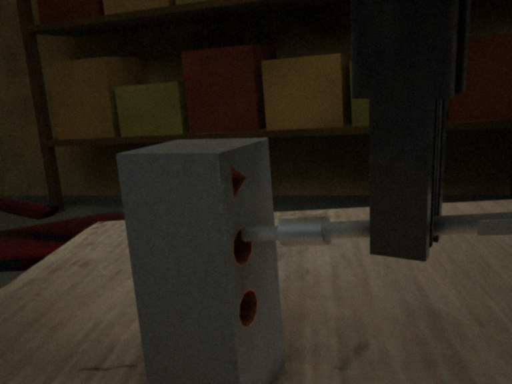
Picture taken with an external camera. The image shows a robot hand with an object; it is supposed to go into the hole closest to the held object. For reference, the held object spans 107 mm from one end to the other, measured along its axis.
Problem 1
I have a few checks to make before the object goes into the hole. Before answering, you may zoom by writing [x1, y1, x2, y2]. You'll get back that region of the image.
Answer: [220, 170, 340, 290]
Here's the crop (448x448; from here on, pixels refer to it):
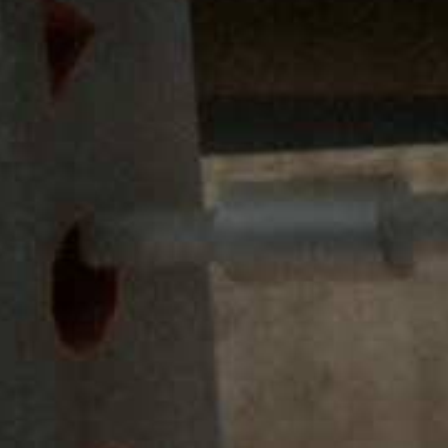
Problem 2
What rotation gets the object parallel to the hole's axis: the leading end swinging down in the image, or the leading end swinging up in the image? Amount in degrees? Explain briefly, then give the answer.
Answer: Leading end at x=92, y=241
30 mm back along its center line: x=396, y=227
If it were straight, that would be at x=403, y=264
The difference has a component of 36.5 px up in the image
At about 11.95 px/mm, that's 36.5 / 11.95 = 3.1 mm
Its back end leans asin(3.1 / 30) = 6° that way, so its leading end points down in the image
So: Up, 6°
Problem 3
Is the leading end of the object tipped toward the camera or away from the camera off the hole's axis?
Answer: Away
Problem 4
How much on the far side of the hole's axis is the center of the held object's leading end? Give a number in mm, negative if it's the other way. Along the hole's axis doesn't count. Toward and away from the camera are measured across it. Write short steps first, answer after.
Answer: Leading end at x=92, y=241, hole at x=85, y=284
Gap along the axis ≈ 1.1 mm
Pushed straight in, it lands at x=82, y=240
Its miss has a component of 7.3 px toward the camera
Scale that way ≈ 5.31 px/mm
Offset = 7.3 / 5.31 = 1.4 mm
So: -1.4
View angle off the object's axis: 58°
